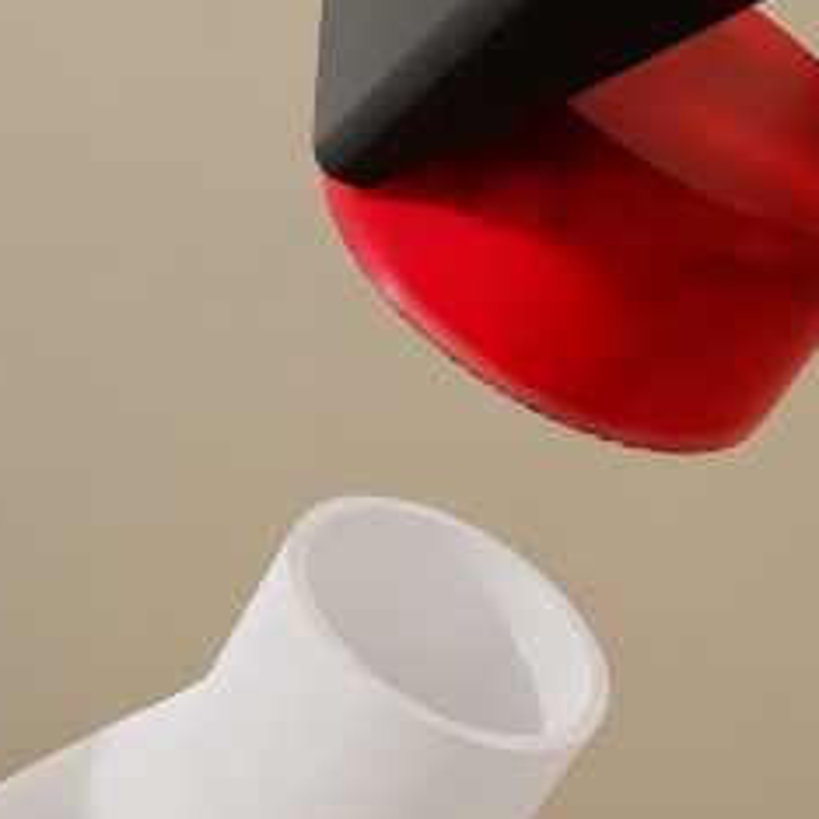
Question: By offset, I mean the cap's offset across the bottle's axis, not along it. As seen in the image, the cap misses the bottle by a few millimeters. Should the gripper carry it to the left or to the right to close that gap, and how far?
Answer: To the right, 6 mm

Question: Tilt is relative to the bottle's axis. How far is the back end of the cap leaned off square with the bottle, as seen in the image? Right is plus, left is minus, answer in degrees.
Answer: 2°

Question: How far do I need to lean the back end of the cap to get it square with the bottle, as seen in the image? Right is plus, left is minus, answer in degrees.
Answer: -2°

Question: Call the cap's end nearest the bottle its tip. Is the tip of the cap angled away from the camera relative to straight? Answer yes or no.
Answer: yes

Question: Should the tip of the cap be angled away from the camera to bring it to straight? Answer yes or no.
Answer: no

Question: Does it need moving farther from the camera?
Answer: Yes.

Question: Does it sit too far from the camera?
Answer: No.
